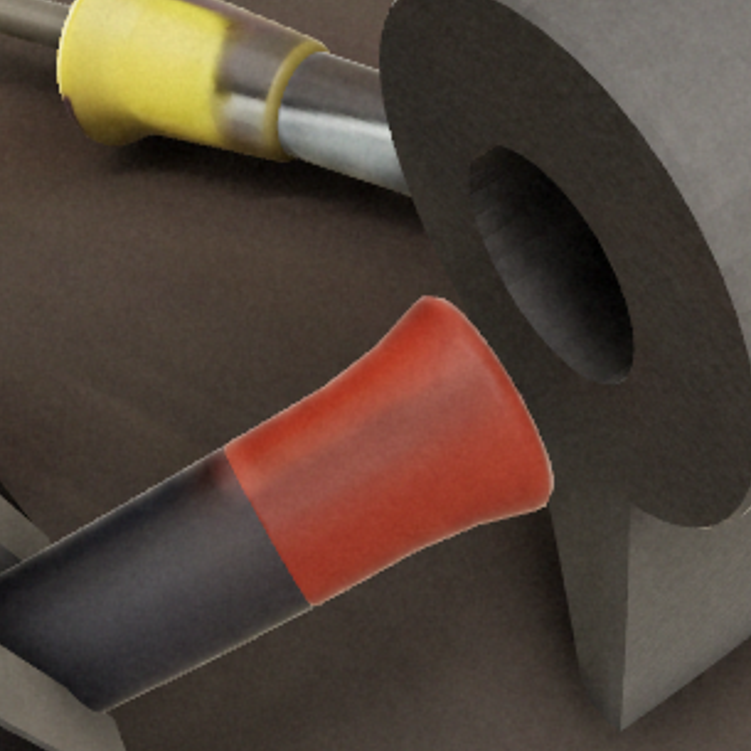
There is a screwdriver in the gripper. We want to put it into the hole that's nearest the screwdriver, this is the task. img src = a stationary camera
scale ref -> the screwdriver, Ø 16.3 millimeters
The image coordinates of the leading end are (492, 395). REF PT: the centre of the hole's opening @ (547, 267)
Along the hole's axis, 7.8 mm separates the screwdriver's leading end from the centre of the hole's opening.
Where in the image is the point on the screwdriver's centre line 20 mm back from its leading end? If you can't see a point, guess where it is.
(234, 545)
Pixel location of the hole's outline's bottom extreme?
(617, 384)
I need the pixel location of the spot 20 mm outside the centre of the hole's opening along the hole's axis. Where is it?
(300, 416)
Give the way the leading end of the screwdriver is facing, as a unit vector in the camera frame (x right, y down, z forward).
[0.87, -0.49, -0.04]
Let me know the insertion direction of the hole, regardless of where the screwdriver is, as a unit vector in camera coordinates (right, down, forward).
[0.87, -0.49, 0.05]
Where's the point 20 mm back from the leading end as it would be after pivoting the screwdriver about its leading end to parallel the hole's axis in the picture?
(236, 550)
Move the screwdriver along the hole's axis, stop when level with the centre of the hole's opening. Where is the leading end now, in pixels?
(583, 337)
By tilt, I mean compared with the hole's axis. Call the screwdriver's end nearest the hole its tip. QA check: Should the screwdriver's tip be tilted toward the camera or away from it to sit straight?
The tip should be tilted 5° away from the camera.
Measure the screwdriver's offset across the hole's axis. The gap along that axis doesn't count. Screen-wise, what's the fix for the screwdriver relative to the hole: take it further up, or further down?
Take it further up on the screen.
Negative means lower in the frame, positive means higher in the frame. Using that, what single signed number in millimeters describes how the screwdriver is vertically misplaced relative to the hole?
-5.4 mm
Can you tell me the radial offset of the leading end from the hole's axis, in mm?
5.5 mm
